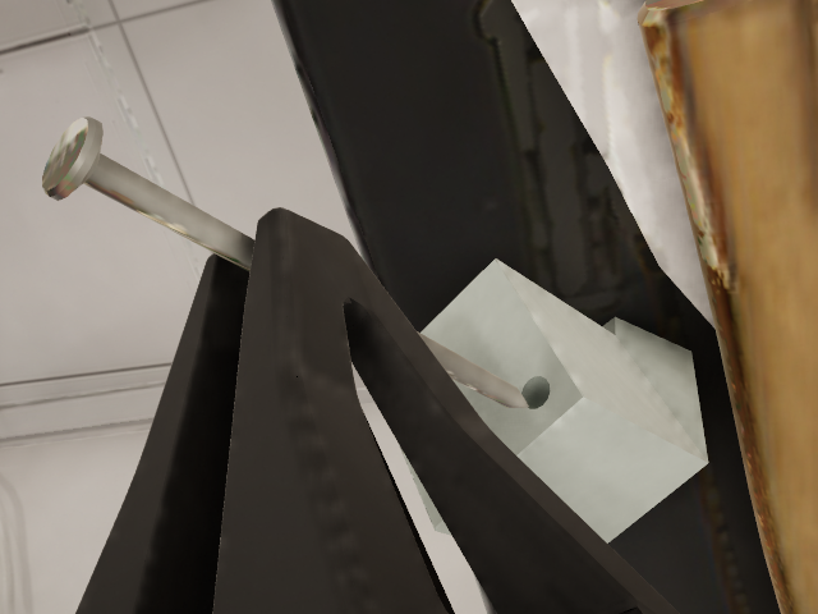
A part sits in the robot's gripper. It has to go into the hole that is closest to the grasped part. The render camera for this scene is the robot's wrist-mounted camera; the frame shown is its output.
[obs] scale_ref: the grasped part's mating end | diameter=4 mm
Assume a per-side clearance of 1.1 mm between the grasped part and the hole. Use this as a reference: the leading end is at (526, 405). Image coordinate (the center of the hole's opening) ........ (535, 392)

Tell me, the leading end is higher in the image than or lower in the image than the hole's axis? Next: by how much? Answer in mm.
2.8 mm lower
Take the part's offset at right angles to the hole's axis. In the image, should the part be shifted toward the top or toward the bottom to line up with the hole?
Toward the top
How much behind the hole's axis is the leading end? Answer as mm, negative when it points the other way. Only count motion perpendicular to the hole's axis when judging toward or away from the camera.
-2.7
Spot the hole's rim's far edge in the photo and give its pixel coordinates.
(523, 386)
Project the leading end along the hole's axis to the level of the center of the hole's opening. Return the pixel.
(539, 412)
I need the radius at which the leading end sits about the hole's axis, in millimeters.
3.9
